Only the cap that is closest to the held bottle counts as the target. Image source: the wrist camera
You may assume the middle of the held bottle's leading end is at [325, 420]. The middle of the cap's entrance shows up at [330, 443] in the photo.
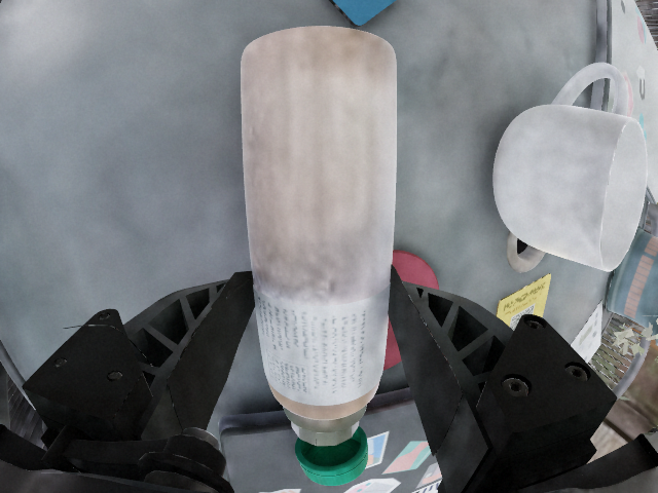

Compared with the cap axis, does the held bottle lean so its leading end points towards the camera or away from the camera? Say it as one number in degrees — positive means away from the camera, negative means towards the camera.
5
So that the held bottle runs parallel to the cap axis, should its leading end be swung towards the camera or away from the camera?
Towards
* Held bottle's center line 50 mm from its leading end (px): [322, 345]
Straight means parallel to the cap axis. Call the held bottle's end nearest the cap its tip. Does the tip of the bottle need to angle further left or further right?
Further right
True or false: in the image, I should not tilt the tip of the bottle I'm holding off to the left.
True
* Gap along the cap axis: 20 mm
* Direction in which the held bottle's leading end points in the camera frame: [0.01, 0.95, 0.31]
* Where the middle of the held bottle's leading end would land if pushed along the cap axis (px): [330, 443]
